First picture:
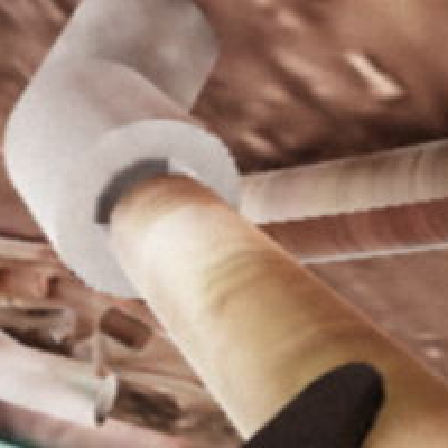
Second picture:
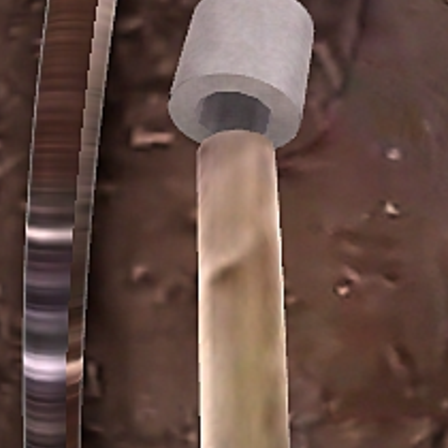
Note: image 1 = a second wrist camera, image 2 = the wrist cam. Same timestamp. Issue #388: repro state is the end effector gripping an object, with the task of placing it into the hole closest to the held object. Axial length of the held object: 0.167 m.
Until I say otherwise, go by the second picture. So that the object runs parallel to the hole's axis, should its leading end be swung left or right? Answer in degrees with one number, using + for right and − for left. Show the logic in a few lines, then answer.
Leading end at (236, 151)
50 mm back along its center line: (242, 341)
If it were straight, that would be at (201, 337)
The difference has a component of 40.7 px right
At about 4.7 px/mm, that's 40.7 / 4.7 = 8.7 mm
Its tail end leans asin(8.7 / 50) = 10° that way, so its leading end points left
So: +10
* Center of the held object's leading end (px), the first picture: (166, 228)
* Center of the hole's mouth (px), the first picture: (150, 211)
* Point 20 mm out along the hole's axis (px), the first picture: (195, 260)
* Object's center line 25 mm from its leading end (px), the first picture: (211, 277)
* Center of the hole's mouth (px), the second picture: (233, 116)
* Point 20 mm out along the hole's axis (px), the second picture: (221, 177)
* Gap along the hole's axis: 11.3 mm
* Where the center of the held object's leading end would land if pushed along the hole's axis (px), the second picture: (243, 117)
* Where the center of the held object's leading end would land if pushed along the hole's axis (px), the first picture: (142, 202)
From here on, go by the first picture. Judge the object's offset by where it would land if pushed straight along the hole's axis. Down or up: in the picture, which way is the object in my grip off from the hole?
up
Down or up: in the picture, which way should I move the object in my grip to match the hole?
down
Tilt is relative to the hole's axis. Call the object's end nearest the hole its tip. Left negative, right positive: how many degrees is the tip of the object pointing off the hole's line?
6°
